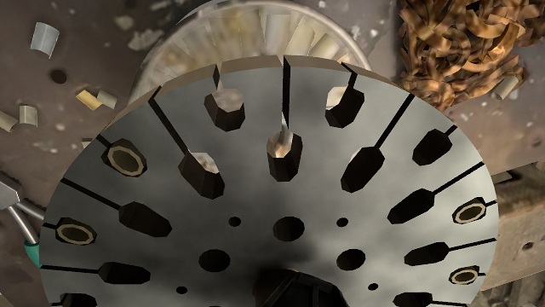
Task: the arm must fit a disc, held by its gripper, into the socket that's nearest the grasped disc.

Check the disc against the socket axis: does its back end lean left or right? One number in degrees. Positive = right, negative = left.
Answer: -4
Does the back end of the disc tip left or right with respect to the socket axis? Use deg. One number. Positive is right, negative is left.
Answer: -4
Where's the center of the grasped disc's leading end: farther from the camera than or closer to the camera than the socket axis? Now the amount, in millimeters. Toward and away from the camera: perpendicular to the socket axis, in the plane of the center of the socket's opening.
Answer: farther, 5 mm
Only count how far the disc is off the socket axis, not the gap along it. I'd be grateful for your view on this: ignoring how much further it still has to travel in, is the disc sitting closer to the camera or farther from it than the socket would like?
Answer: farther
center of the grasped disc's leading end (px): (261, 147)
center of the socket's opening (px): (260, 135)
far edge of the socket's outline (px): (267, 155)
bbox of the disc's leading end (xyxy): [249, 136, 273, 158]
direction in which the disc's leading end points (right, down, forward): [-0.09, -0.46, 0.88]
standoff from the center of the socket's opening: 3 mm
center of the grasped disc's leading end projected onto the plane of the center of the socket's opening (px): (260, 145)
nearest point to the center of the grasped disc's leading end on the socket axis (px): (261, 138)
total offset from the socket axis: 6 mm
